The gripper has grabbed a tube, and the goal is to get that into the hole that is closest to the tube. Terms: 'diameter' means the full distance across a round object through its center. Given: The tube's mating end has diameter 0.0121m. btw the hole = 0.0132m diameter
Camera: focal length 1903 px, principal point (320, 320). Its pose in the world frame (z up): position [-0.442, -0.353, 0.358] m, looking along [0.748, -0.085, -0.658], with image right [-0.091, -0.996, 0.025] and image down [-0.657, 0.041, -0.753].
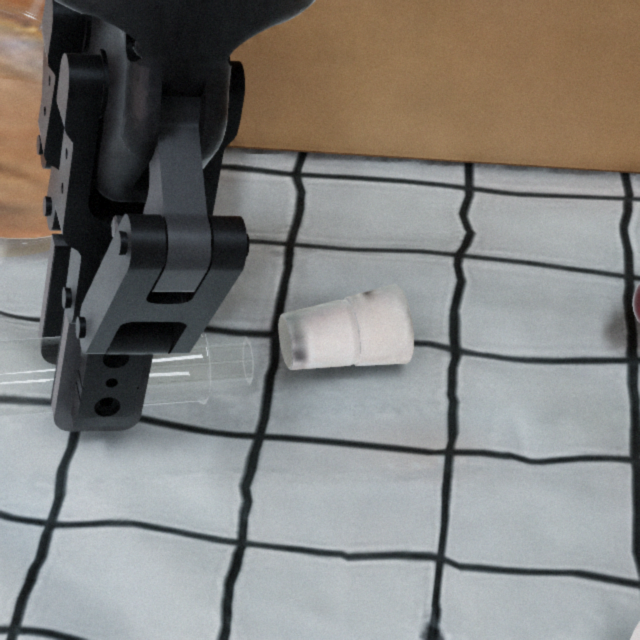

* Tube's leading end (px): (248, 360)
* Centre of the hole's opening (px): (285, 342)
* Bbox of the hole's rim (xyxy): [278, 316, 292, 367]
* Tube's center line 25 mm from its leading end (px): (153, 367)
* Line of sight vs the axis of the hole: 77.5°
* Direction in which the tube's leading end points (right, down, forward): [0.96, -0.07, 0.26]
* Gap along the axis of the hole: 10.0 mm
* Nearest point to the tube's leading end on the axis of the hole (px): (248, 347)
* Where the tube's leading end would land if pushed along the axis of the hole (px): (285, 354)
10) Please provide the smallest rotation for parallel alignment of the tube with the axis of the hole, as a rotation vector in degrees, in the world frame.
[-5, -1, 2]
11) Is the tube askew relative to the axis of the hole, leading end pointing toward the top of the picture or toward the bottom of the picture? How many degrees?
4.8° down
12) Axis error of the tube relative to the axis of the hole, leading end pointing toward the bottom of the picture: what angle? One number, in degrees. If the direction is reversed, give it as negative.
4.8
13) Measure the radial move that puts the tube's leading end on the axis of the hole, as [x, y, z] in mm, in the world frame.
[0.2, 0.0, 4.3]
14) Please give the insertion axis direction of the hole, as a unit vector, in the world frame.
[0.19, -0.98, -0.02]
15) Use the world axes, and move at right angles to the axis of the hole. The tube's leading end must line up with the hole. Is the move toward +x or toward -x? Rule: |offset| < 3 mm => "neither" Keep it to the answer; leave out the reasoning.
neither
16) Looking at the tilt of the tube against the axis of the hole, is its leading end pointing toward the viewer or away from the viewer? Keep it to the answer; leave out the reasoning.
Away
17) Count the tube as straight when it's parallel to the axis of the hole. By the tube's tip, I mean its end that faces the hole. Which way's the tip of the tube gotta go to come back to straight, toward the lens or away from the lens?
Toward
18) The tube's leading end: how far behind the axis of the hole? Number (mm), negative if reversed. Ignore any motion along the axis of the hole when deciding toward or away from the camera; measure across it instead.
2.8
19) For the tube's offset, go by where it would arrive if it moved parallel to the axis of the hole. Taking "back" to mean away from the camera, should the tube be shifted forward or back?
forward
